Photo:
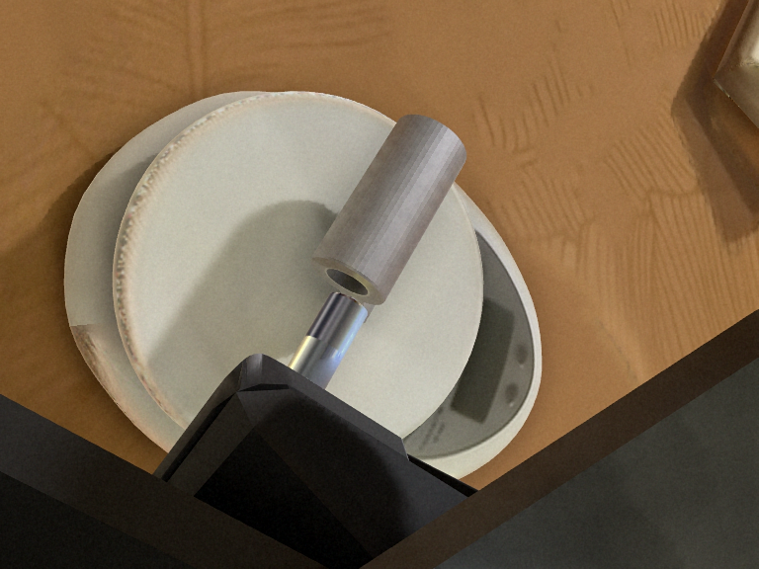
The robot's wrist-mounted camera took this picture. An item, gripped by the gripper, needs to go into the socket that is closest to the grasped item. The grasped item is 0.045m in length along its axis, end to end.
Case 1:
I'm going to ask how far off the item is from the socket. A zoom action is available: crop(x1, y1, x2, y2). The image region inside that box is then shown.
crop(270, 220, 450, 400)
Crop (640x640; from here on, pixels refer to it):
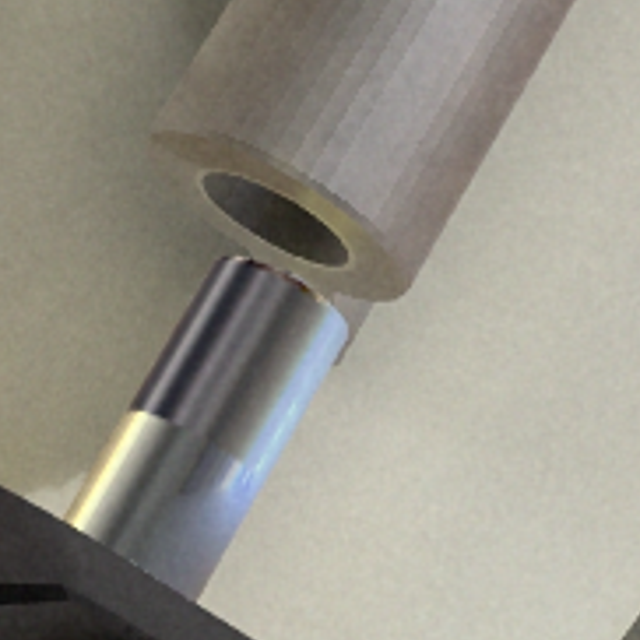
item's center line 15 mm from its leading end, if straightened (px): (171, 477)
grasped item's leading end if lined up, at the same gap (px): (234, 284)
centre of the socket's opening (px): (274, 219)
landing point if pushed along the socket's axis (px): (330, 211)
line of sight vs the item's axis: 74°
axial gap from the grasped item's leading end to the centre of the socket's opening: 5.4 mm
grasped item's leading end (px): (289, 279)
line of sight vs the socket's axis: 74°
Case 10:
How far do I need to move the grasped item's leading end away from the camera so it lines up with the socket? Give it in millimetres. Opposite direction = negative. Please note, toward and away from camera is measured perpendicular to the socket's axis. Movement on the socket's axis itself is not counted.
8.3
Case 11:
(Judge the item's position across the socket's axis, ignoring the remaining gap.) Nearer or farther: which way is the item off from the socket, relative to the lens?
Nearer
